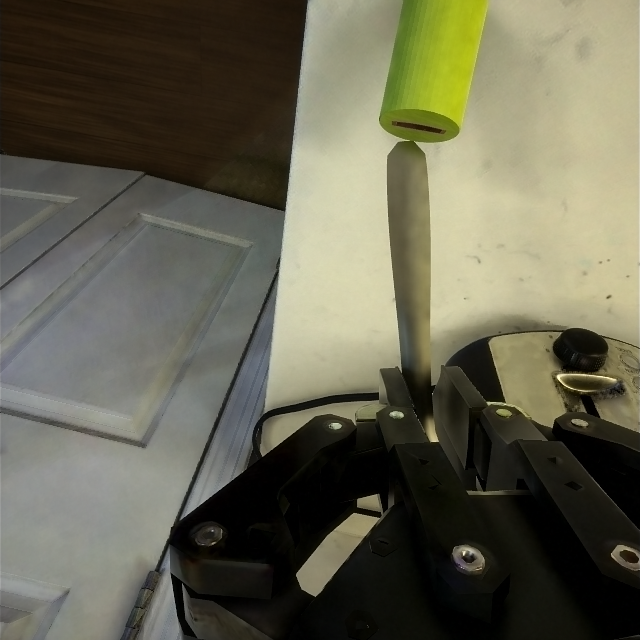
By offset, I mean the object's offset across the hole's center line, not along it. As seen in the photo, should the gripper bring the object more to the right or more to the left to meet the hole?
It should bring it more to the right.
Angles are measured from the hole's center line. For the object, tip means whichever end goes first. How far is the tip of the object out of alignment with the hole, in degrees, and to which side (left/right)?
14 degrees, left
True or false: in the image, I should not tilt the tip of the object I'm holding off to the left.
True
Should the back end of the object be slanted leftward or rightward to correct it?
It should be slanted leftward.
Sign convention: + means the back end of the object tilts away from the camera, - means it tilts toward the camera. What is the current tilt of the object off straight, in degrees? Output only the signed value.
-8
